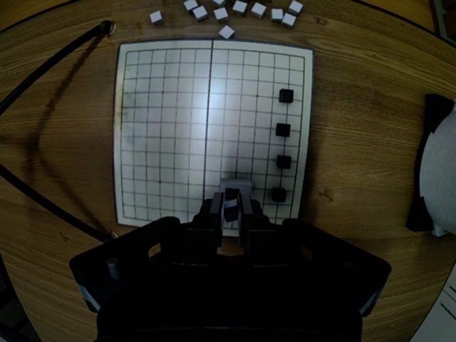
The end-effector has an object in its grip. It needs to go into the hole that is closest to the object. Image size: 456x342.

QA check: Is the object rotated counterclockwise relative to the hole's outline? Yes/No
Yes

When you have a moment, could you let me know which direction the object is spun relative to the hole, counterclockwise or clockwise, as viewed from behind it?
Counterclockwise

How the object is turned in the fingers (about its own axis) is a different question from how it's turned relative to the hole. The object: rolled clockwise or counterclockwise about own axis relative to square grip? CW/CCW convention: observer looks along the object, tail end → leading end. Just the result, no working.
Counterclockwise

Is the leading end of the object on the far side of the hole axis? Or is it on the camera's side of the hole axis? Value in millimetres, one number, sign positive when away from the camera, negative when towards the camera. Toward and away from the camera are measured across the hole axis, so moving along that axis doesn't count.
0.3

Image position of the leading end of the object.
(231, 207)

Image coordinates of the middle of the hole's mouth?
(232, 195)

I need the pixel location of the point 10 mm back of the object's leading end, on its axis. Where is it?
(231, 213)

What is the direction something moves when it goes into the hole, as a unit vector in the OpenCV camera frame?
[0.03, -0.19, 0.98]

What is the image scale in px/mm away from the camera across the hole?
1.1

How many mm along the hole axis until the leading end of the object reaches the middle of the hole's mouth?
Unclear at this size: about 21 to 41 mm. A closer look would settle it.

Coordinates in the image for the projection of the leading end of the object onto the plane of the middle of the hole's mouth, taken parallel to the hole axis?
(232, 195)
